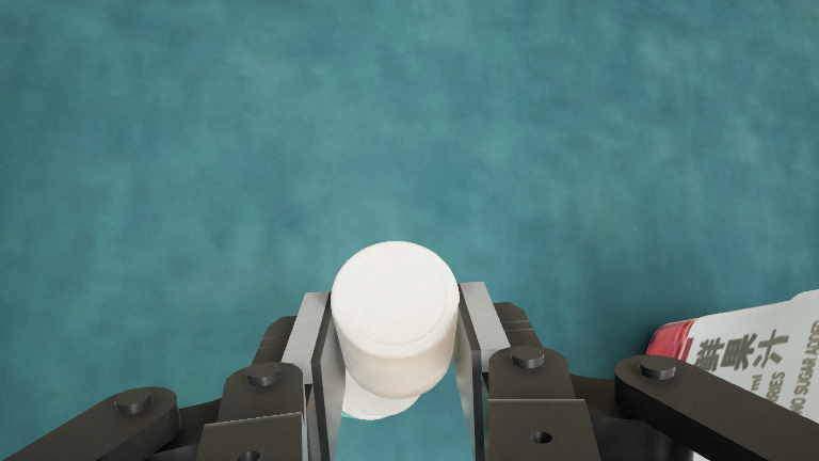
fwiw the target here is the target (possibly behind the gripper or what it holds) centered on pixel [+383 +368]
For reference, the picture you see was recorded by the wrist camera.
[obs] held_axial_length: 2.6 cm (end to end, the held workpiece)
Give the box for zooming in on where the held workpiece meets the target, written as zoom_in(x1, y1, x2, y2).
zoom_in(280, 210, 520, 450)
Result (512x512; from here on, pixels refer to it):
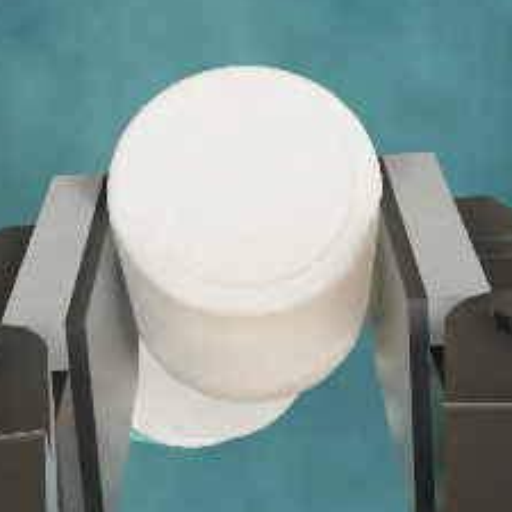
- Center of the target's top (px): (220, 338)
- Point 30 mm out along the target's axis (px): (295, 325)

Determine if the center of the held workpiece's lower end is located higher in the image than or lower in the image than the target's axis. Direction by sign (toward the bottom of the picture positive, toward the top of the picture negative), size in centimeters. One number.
-0.5

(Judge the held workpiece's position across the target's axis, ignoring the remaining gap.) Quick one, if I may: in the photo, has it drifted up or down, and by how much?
Up, 5 mm
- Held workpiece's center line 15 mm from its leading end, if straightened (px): (289, 276)

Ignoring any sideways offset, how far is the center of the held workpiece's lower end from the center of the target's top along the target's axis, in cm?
Unclear when looking along the axis: about 0.8 to 2.6 cm. A side view would settle it.
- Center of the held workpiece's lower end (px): (250, 287)

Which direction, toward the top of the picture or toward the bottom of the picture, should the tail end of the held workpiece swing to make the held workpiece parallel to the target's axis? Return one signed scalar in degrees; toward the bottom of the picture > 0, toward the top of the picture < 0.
+17

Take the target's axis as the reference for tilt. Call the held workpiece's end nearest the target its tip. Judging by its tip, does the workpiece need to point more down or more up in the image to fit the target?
up
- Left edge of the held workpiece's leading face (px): (130, 297)
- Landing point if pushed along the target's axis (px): (222, 295)
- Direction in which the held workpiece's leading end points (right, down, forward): [0.01, 0.51, 0.86]
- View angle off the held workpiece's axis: 21°
